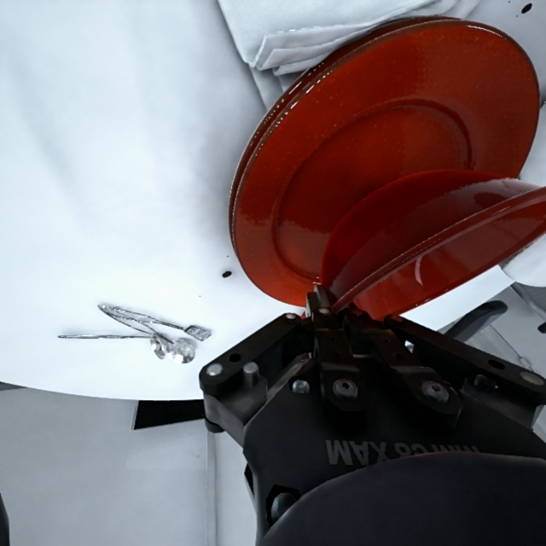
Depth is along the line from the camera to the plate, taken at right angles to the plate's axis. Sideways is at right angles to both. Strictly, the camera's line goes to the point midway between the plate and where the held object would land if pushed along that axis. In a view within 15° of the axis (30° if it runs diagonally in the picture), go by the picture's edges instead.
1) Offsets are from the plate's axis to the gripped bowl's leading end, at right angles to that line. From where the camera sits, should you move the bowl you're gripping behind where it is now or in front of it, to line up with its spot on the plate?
Behind
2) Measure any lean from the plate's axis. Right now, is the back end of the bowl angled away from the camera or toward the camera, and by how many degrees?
Away from the camera, 14 degrees
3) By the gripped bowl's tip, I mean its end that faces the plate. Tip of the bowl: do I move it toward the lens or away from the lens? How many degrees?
Away from the lens, 14°
